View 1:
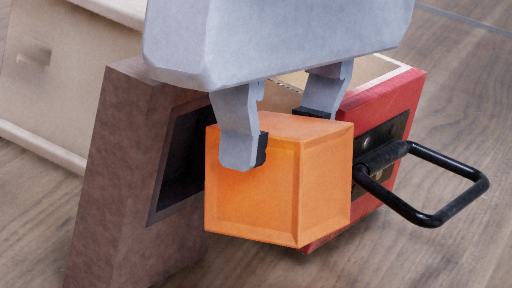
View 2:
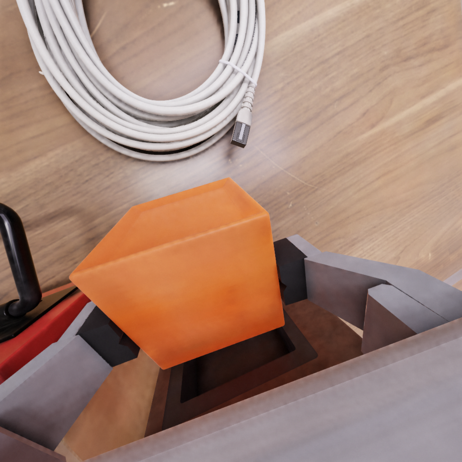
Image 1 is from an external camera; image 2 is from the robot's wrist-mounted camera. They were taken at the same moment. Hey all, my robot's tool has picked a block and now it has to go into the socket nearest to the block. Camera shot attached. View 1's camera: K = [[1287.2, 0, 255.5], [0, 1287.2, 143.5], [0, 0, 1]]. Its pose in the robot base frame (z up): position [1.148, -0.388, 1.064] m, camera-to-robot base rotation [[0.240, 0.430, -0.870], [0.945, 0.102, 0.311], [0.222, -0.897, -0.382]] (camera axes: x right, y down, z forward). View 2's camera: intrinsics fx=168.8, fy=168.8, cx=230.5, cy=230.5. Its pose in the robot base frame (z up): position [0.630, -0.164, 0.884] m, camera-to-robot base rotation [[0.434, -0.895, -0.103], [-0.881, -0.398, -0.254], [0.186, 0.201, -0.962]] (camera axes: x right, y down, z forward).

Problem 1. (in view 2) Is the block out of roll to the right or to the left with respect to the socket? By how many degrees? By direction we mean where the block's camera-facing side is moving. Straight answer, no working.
3° left
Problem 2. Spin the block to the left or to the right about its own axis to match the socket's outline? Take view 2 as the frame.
right
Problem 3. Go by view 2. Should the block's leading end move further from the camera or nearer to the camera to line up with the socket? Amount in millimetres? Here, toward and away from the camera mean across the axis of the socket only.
1.1 mm further
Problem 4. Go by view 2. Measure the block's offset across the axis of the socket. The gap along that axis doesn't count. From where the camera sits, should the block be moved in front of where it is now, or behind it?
behind
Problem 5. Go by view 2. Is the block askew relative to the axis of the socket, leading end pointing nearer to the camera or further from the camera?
further
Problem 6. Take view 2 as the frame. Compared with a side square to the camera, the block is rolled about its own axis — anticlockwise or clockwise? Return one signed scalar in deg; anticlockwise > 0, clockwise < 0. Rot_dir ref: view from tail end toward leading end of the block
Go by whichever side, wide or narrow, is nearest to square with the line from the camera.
-11
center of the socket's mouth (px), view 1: x=195, y=153
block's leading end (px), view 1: x=232, y=168
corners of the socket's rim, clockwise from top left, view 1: x=176, y=116, x=234, y=94, x=212, y=185, x=154, y=213
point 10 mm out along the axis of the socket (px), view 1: x=211, y=160
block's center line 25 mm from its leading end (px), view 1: x=275, y=175
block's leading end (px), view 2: x=217, y=297
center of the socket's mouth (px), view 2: x=229, y=328
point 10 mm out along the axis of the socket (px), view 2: x=224, y=315
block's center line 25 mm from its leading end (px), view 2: x=202, y=263
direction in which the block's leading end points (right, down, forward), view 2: [0.24, 0.83, 0.50]
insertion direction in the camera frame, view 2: [0.31, 0.92, 0.25]
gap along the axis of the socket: 23.1 mm
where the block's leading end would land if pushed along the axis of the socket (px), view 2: x=230, y=329
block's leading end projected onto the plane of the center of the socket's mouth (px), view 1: x=195, y=151
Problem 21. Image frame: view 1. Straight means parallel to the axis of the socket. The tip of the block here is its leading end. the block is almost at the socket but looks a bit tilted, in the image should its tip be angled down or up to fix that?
its tip should be angled up.
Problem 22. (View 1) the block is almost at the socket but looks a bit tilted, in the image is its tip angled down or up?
its tip is angled down.
